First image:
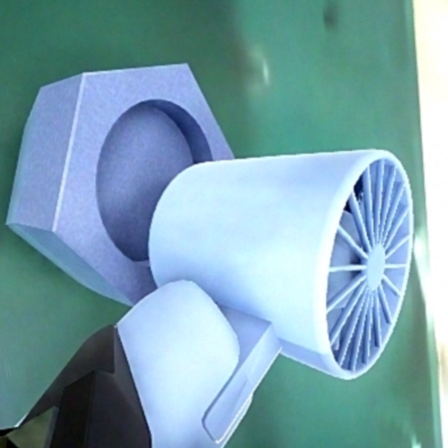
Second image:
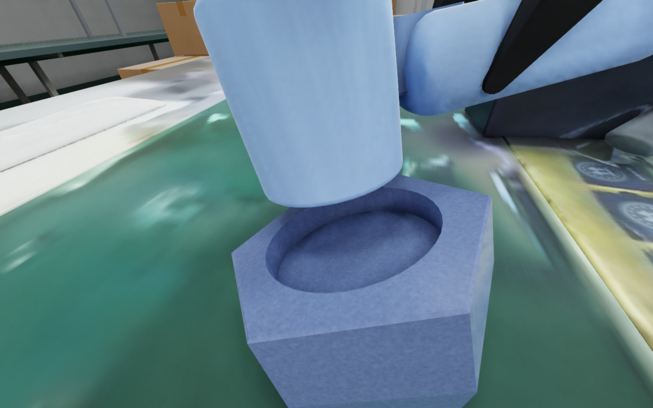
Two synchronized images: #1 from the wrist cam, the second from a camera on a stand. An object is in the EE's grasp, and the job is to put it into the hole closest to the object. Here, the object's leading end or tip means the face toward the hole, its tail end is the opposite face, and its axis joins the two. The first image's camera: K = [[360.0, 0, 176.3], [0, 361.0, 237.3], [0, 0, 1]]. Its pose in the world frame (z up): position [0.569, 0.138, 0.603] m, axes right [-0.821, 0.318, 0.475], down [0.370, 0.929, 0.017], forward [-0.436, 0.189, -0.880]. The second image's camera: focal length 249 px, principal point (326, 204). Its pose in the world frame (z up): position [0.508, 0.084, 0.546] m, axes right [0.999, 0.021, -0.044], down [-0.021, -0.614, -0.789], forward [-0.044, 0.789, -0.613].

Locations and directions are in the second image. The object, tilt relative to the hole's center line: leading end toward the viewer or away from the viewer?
away
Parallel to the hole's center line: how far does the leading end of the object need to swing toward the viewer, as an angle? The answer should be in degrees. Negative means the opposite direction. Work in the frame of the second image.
3
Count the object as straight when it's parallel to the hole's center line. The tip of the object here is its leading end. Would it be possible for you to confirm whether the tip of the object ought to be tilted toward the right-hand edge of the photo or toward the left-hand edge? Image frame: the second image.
It ought to be tilted toward the right-hand edge.
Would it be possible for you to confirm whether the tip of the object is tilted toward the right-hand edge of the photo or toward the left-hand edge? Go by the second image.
It is tilted toward the left-hand edge.
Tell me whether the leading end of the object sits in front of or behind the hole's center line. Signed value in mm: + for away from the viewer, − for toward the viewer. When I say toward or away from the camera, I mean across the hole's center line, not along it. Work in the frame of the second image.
20
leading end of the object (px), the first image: (205, 238)
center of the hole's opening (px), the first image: (165, 186)
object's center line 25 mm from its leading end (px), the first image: (267, 248)
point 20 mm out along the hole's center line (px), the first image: (210, 187)
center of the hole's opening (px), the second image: (347, 226)
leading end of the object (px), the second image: (332, 174)
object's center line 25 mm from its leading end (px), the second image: (316, 106)
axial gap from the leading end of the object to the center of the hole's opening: 12 mm
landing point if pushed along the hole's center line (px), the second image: (340, 203)
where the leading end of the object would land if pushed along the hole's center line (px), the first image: (179, 234)
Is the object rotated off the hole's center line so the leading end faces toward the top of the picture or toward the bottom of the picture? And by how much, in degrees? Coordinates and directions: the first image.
0°
